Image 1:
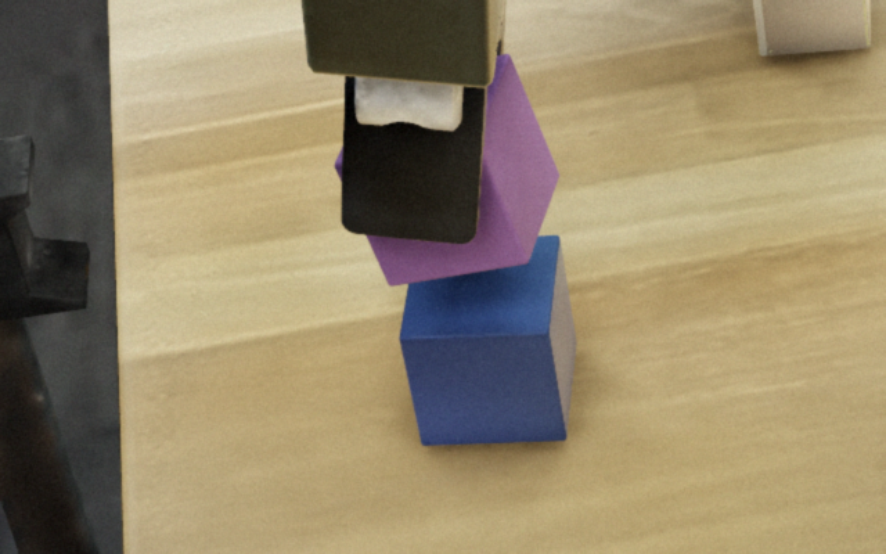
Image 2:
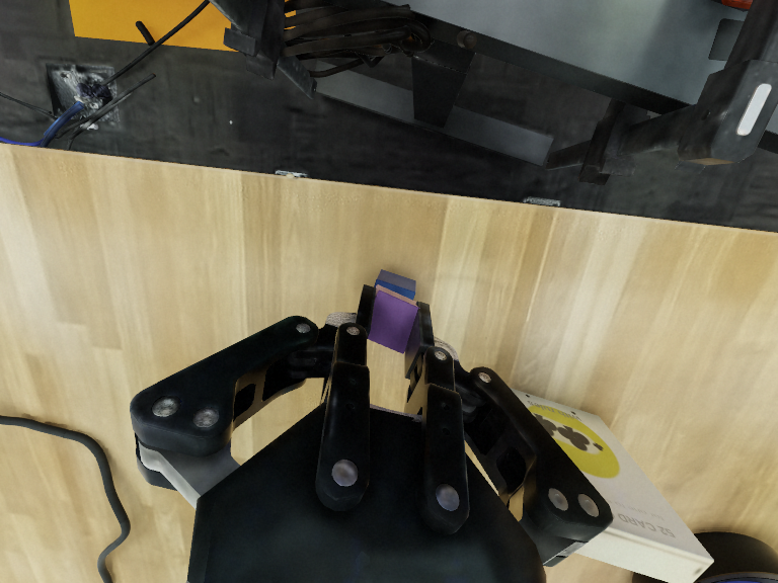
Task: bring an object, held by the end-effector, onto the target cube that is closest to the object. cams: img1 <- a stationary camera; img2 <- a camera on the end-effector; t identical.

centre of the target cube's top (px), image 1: (480, 284)
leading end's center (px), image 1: (475, 231)
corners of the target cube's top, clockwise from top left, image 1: (414, 239), (561, 232), (549, 332), (397, 338)
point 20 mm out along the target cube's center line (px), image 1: (463, 194)
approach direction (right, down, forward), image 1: [0.15, 0.76, 0.64]
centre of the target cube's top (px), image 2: (389, 304)
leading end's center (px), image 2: (387, 312)
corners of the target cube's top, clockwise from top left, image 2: (376, 278), (416, 292), (402, 328), (364, 315)
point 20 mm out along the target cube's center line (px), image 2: (386, 316)
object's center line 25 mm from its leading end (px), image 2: (391, 322)
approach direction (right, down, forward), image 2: [0.09, -0.31, 0.95]
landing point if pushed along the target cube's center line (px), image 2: (389, 305)
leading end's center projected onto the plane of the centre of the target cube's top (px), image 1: (485, 283)
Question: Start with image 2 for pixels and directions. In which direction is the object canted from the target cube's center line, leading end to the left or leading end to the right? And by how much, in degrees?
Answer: left, 7°
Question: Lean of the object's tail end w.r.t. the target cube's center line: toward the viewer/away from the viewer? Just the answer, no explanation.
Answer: toward
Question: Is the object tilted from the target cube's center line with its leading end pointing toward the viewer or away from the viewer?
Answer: away
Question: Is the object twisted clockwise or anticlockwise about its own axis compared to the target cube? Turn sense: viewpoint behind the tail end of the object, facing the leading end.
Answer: clockwise
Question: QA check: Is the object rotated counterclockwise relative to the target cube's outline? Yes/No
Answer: No
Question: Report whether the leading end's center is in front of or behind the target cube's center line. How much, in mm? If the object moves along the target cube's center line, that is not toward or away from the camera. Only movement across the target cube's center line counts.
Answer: behind, 1 mm
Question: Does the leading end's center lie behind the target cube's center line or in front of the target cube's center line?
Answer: behind
